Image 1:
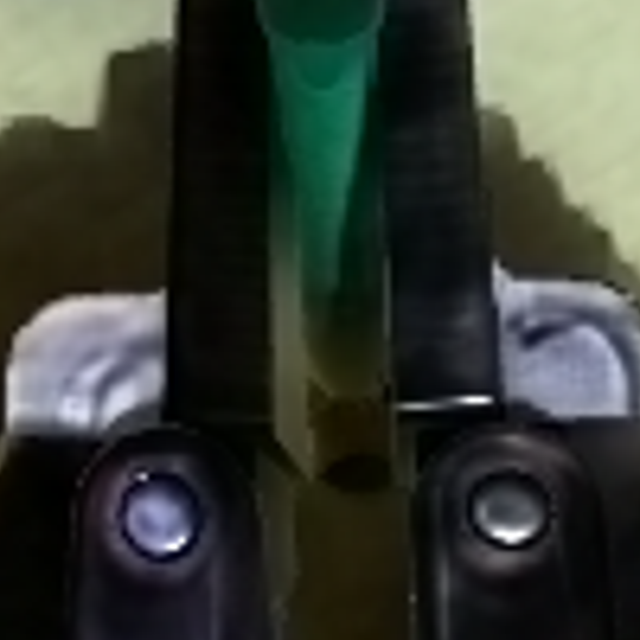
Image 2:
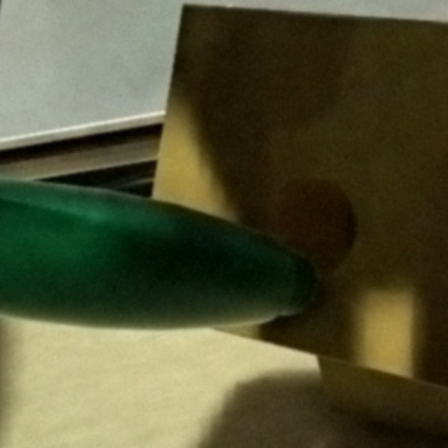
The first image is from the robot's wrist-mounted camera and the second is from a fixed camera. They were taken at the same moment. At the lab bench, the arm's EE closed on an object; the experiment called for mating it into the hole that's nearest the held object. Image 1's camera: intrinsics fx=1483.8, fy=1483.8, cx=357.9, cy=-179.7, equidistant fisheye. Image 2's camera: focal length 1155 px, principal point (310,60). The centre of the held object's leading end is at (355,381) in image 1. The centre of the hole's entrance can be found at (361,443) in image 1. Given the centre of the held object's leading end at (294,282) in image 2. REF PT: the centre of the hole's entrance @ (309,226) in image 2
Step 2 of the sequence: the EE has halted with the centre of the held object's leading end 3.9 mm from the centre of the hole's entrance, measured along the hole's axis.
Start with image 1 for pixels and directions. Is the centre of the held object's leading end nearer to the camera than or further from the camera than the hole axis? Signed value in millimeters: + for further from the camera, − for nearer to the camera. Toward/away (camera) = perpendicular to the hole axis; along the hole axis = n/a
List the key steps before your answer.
Image 1: leading end at (355,381), hole at (361,443)
Image 2: leading end at (294,282), hole at (309,226)
Let g be the gap along the axis, d the offset away from image 1's camera, and s the offset to the right in image 1
s ≈ -0.5 mm
In image 1 it looks 7.9 mm out along the axis: 0.36 g + 0.93 d = 7.9
In image 2 it looks 1.6 mm out along the axis: 0.52 g - 0.01 d + 0.85 s = 1.6
Solving: g = 4.0 mm, d = 6.9 mm
=> +6.9

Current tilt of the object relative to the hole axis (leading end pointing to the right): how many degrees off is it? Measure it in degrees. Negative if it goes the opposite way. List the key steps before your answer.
Leading end at (355,381)
50 mm back along its center line: (339,208)
If it were straight, that would be at (347,174)
The difference has a component of 8.9 px to the left
At about 10.63 px/mm, that's 8.9 / 10.63 = 0.8 mm
Its back end leans asin(0.8 / 50) = 1° that way, so its leading end points to the right
=> +1

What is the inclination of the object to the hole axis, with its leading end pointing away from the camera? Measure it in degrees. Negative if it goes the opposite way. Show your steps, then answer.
Leading end at (355,381)
50 mm back along its center line: (339,208)
If it were straight, that would be at (347,174)
The difference has a component of 32.7 px nearer to the camera
At about 9.06 px/mm, that's 32.7 / 9.06 = 3.6 mm
Its back end leans asin(3.6 / 50) = 4° that way, so its leading end points further from the camera
=> +4
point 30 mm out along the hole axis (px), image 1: (358,345)
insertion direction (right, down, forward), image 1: [0.01, 0.71, 0.71]
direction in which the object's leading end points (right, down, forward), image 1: [0.03, 0.65, 0.76]
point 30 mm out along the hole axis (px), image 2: (163,217)
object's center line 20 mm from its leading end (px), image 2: (201,271)
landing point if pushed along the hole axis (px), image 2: (310,282)
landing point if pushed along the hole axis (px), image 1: (355,393)
